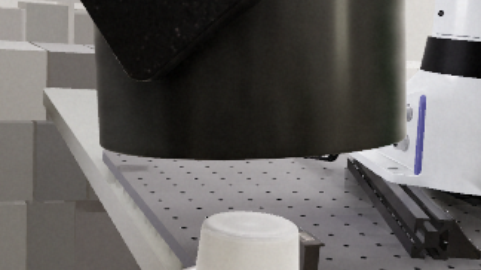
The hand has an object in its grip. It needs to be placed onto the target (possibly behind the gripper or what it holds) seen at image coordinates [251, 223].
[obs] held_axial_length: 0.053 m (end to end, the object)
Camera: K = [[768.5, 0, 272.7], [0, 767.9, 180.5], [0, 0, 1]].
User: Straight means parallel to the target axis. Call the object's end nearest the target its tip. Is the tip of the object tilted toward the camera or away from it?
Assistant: toward

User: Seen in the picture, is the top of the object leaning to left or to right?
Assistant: left

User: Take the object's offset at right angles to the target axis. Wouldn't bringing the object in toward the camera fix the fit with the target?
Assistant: No

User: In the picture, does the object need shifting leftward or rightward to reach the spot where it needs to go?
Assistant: It needs shifting rightward.

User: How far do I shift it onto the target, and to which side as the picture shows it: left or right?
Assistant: 0.6 mm to the right

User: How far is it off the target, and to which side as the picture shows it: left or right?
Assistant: 0.6 mm to the left
